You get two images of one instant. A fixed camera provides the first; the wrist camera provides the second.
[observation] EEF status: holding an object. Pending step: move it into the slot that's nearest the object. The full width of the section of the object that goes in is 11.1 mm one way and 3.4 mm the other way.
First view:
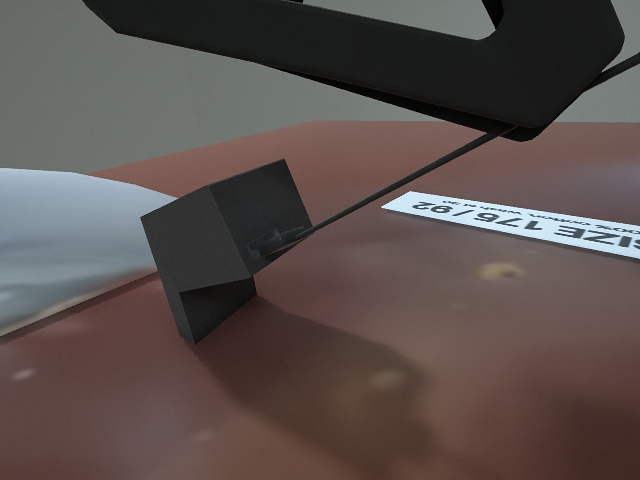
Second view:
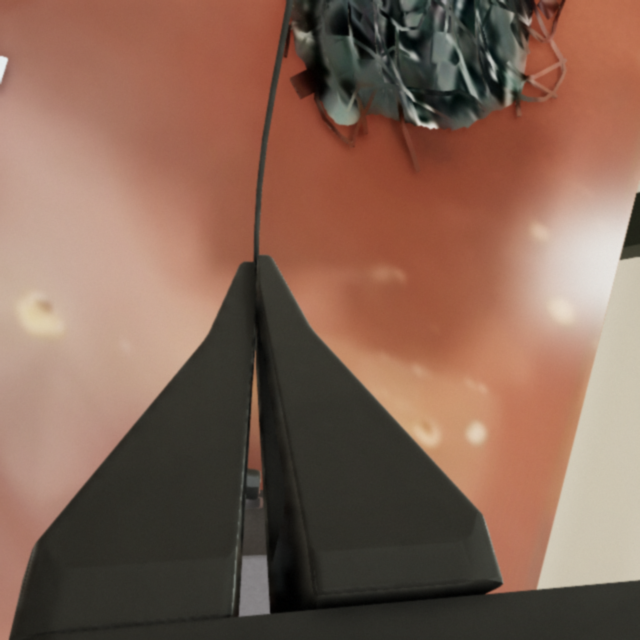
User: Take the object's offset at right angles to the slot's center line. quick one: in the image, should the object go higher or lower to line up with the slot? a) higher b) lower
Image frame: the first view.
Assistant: a

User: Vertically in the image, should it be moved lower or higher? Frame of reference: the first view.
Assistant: Higher

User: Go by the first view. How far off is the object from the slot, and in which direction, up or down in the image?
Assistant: 1.6 mm down

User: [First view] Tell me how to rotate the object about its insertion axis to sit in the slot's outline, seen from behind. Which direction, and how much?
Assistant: Counterclockwise, 9 degrees

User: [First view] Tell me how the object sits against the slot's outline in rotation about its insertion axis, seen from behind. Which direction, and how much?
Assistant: Clockwise, 9 degrees

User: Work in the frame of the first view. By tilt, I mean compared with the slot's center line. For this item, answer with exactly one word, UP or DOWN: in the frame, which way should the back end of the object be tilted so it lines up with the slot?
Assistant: DOWN

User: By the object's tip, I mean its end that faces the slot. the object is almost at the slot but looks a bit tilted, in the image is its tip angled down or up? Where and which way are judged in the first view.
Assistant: its tip is angled down.

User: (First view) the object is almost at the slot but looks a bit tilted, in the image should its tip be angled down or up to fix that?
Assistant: its tip should be angled up.

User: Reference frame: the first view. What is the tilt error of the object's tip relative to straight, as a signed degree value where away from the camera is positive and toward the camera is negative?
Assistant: +5°
